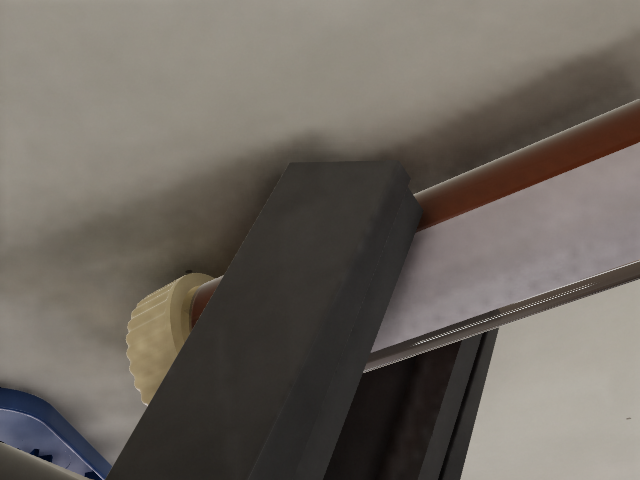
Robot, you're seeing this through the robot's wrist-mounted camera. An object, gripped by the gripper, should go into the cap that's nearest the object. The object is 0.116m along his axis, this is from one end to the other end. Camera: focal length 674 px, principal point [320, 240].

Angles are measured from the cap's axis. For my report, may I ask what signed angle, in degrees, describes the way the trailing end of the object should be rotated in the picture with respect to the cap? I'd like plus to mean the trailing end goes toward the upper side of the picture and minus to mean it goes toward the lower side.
+4°
